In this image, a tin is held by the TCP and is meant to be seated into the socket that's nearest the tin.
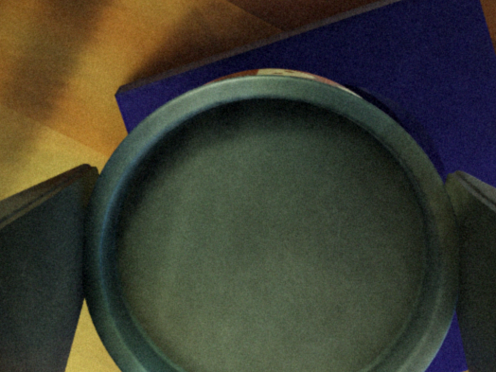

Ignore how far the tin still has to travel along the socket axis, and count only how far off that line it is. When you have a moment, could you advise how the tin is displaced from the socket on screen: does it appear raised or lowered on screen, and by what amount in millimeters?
Raised, 6 mm
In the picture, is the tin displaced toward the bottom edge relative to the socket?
No
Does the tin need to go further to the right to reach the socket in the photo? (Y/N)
Y
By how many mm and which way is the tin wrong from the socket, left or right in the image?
21 mm left
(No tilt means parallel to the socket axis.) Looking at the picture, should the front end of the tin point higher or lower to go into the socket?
lower
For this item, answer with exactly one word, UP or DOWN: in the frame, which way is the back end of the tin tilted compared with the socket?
DOWN
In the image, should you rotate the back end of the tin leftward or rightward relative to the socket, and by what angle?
Rightward, 10.3°
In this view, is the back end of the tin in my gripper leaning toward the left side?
Yes
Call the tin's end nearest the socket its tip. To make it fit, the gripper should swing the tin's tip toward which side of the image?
Left
